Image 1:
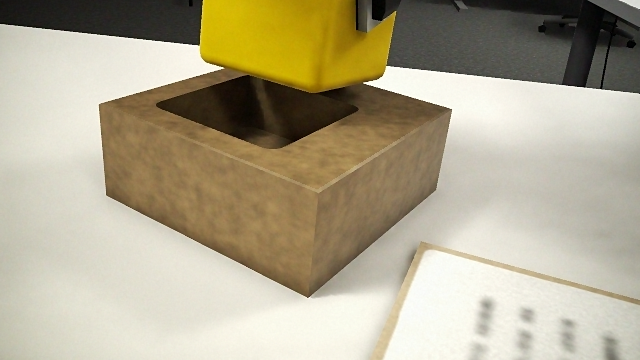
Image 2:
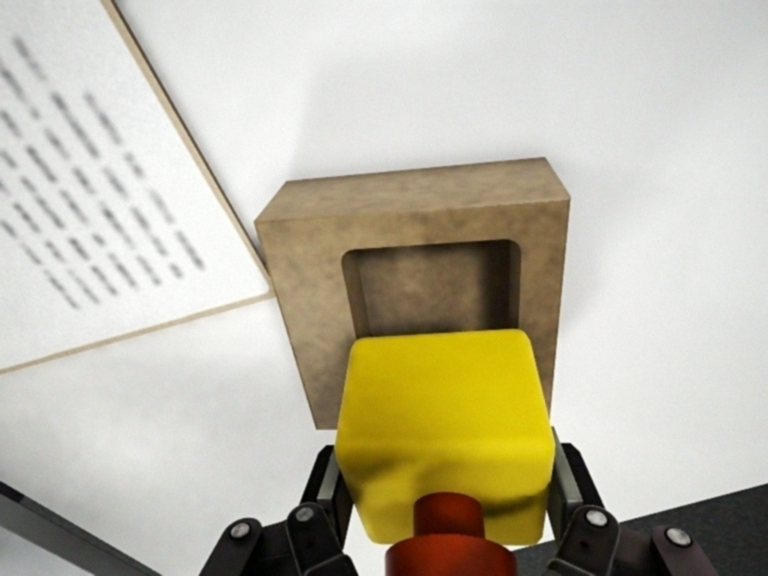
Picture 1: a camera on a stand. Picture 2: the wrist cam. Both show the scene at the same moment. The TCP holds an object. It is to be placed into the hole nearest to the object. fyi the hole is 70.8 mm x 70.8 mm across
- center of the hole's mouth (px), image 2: (433,318)
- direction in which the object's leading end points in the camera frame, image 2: [0.07, -0.63, 0.77]
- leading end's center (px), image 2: (442,383)
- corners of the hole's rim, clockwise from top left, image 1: (149,104), (251,73), (363,108), (273,151)
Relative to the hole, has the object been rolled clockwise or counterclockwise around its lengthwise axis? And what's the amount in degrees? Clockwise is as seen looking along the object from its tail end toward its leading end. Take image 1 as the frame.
counterclockwise, 1°
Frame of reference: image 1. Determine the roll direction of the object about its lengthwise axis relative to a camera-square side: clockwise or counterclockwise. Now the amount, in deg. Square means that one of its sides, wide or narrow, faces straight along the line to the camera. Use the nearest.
clockwise, 33°
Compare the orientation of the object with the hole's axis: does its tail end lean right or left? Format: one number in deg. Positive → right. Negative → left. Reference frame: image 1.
3
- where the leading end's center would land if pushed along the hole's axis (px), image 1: (292,91)
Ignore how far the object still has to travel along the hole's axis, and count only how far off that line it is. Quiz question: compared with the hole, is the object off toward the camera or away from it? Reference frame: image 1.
Away from it
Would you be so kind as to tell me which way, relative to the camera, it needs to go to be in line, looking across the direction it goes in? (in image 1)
Toward the camera
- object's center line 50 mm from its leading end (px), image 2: (447,494)
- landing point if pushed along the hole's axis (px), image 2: (442,367)
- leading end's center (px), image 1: (294,72)
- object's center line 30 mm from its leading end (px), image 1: (302,10)
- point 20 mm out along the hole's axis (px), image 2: (433,348)
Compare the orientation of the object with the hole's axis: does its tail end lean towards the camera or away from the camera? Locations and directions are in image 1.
away
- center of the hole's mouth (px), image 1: (260,106)
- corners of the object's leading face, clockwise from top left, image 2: (356,335), (521,325), (517,424), (381,428)
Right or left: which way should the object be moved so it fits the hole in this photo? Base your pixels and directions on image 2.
left
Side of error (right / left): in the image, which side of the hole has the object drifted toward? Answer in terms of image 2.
Right
